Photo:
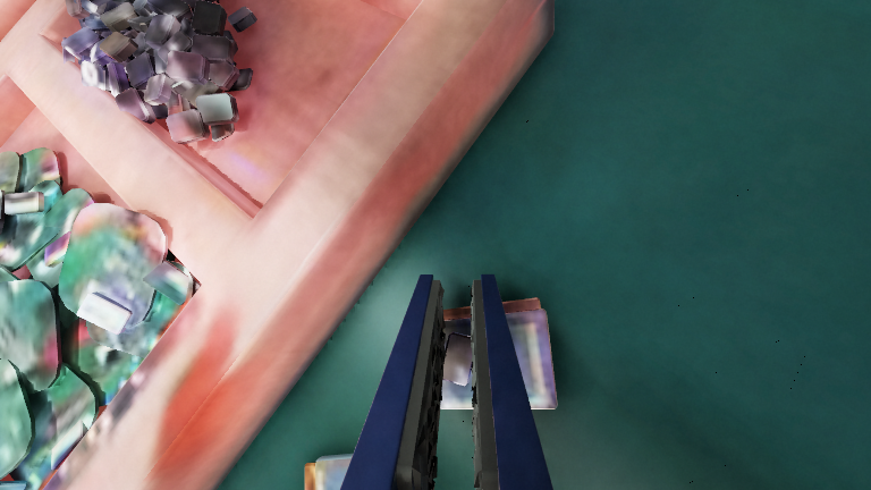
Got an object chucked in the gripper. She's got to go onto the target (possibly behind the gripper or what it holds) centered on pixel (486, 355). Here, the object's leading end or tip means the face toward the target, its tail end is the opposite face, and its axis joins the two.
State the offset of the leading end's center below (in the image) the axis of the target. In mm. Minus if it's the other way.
0.3
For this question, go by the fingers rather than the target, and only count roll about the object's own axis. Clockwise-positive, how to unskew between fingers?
-14°
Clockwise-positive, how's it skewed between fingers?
+14°
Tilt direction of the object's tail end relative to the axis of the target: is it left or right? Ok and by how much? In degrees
Can't tell exactly from this view: probably between 17° left and 12° right. I'd look again from closer, or from another side.
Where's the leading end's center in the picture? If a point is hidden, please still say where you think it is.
(458, 357)
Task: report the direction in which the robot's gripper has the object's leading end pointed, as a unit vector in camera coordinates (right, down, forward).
[0.10, 0.17, 0.98]
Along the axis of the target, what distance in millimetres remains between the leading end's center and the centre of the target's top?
Hard to tell from nearly end-on: roughly 0 to 5 mm. A side view would settle it.
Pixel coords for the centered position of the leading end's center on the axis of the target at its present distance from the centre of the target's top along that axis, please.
(485, 356)
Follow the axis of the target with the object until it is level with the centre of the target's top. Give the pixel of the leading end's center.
(460, 356)
